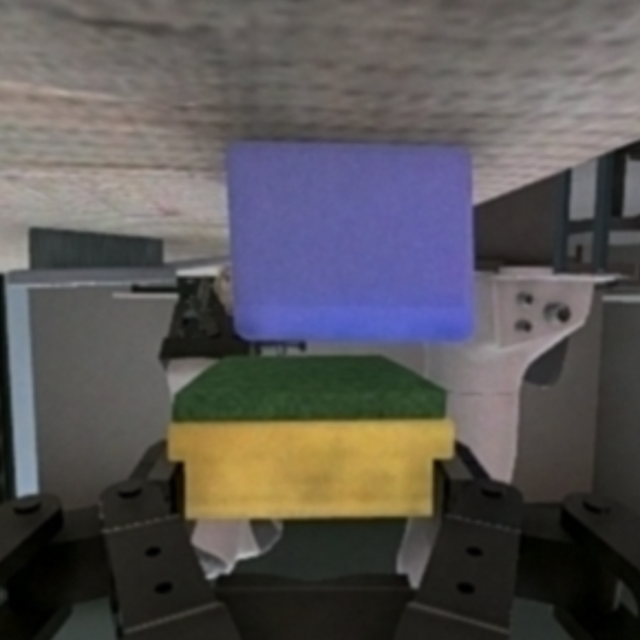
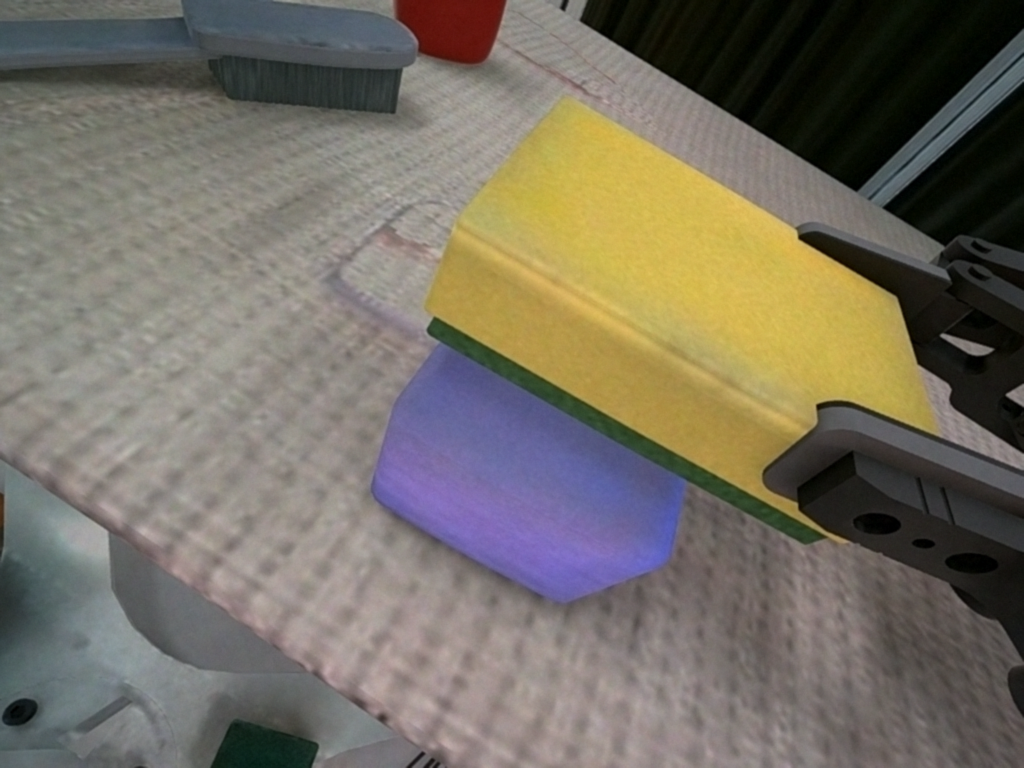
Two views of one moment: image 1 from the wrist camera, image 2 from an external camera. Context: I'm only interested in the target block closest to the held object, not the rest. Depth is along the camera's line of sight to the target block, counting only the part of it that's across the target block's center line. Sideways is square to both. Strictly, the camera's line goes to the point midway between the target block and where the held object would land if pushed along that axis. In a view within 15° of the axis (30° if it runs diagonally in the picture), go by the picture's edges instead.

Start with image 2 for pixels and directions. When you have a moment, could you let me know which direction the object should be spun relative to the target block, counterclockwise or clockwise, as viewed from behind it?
Clockwise

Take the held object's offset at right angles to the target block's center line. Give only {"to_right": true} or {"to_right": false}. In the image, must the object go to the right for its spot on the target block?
{"to_right": false}

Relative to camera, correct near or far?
Near

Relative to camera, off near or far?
Far
